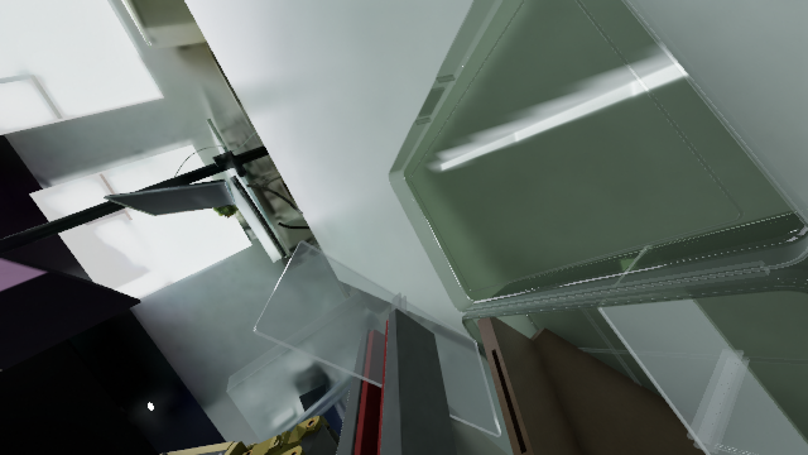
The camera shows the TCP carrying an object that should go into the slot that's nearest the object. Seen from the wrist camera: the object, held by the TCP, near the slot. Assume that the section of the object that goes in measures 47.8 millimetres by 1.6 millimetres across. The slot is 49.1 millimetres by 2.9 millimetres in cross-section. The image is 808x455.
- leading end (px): (485,382)
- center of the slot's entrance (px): (506,393)
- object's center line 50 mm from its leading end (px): (409,342)
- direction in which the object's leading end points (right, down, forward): [0.77, 0.53, 0.34]
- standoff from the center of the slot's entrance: 11.9 mm
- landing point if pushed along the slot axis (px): (501,390)
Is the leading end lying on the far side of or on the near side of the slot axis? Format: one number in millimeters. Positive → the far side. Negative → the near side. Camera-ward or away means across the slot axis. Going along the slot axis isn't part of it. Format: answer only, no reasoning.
3.3
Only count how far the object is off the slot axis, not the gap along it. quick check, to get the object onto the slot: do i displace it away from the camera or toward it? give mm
toward the camera, 3.3 mm
